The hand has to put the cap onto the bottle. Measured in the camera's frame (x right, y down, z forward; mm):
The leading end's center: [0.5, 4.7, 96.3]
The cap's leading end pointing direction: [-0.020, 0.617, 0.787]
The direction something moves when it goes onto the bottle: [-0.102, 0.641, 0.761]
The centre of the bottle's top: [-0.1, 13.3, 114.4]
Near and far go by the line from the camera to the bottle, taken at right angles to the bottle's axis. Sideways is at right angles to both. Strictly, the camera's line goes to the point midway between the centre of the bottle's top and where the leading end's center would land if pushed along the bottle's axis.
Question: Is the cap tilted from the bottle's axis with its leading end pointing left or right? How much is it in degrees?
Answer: right, 4 deg
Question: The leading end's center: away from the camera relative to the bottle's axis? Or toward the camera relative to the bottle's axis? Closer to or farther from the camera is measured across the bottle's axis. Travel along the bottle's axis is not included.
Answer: toward
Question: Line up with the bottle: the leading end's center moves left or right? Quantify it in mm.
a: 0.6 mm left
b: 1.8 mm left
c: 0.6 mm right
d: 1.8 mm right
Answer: c
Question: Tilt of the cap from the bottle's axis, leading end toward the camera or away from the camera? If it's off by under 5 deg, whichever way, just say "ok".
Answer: ok
